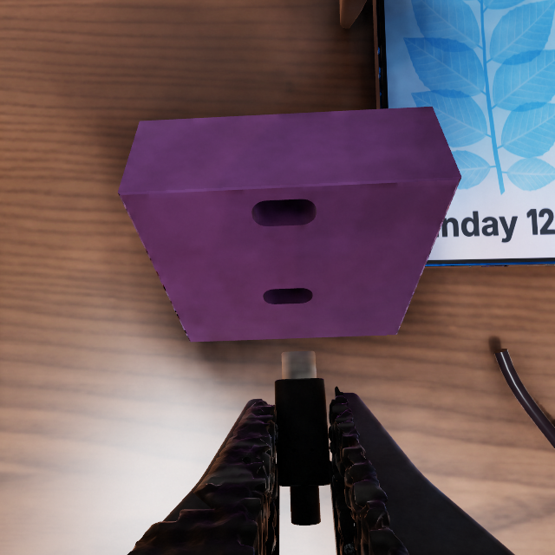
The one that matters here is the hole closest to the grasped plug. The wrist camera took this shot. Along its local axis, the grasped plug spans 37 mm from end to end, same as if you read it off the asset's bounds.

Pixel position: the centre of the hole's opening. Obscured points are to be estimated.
[287, 296]
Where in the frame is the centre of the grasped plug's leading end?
[298, 352]
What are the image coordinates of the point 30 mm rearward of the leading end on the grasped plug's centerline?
[304, 488]
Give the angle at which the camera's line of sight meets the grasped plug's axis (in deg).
79°
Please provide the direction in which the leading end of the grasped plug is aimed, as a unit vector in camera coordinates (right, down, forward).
[-0.03, -0.93, 0.36]
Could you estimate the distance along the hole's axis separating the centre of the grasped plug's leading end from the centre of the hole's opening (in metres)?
0.015 m
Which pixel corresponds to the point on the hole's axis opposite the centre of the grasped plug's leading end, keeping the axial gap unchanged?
[289, 349]
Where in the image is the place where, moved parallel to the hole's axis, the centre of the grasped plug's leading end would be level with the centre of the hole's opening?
[295, 299]
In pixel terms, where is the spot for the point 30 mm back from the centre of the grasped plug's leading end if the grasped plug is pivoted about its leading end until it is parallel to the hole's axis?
[304, 488]
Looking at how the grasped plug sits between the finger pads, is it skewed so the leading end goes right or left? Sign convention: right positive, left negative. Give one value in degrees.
0
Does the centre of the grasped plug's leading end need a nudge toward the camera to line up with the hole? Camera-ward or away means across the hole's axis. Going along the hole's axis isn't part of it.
yes
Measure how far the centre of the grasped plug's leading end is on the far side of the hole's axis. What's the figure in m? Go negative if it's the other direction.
0.002
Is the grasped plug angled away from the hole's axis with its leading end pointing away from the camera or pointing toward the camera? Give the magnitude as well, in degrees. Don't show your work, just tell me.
toward, 15°
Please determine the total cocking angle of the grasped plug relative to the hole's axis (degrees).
15°
